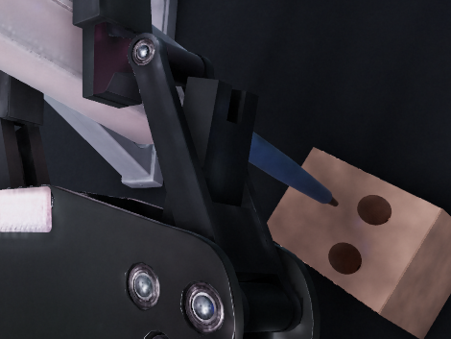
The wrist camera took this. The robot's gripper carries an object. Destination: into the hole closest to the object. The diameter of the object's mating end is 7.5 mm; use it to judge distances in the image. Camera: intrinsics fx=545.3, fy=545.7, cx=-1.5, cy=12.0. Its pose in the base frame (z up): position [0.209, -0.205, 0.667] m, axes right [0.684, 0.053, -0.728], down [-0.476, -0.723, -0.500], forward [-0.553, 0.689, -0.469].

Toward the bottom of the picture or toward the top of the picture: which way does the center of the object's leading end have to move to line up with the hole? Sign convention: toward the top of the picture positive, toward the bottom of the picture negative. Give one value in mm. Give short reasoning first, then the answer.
Leading end at (334, 203), hole at (374, 209)
Gap along the axis ≈ 29.6 mm
Pushed straight in, it lands at (366, 227)
Its miss has a component of 15.0 px toward the bottom of the picture
Scale that way ≈ 2.66 px/mm
Offset = 15.0 / 2.66 = 5.6 mm
Answer: 5.6
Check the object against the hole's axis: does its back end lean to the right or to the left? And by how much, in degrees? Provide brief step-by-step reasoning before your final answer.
Leading end at (334, 203)
50 mm back along its center line: (267, 157)
If it were straight, that would be at (269, 153)
The difference has a component of 3.8 px to the left
At about 3.02 px/mm, that's 3.8 / 3.02 = 1.3 mm
Its back end leans asin(1.3 / 50) = 1° that way, so its leading end points to the right
Answer: Left, 1 deg
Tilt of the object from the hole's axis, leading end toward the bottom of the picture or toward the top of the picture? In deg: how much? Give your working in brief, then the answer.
Leading end at (334, 203)
50 mm back along its center line: (267, 157)
If it were straight, that would be at (269, 153)
The difference has a component of 3.4 px toward the bottom of the picture
At about 2.82 px/mm, that's 3.4 / 2.82 = 1.2 mm
Its back end leans asin(1.2 / 50) = 1° that way, so its leading end points toward the top of the picture
Answer: Up, 1 deg
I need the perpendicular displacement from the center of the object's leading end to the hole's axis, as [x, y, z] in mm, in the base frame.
[5.1, 6.0, 0.0]
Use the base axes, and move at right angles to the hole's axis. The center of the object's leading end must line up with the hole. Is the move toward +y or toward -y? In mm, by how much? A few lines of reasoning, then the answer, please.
Move to the right ≈ 5.6 mm, along [1.00, 0.08, 0.00]
Move toward the bottom of the picture ≈ -5.6 mm, along [0.08, -1.00, 0.00]
y: 5.6 × 0.08 + -5.6 × -1.0 = 6.0 mm
Answer: +y, 6.0 mm
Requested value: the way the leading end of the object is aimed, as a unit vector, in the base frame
[0.02, 0.03, -1.00]
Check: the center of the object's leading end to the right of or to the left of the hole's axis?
Left
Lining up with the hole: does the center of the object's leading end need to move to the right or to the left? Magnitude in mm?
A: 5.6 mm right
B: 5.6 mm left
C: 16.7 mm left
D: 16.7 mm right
A
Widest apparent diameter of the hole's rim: 35 px
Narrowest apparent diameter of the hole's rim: 30 px
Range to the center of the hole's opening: 28.1 cm
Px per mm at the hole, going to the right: 2.7
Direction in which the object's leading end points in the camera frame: [0.74, 0.47, 0.47]
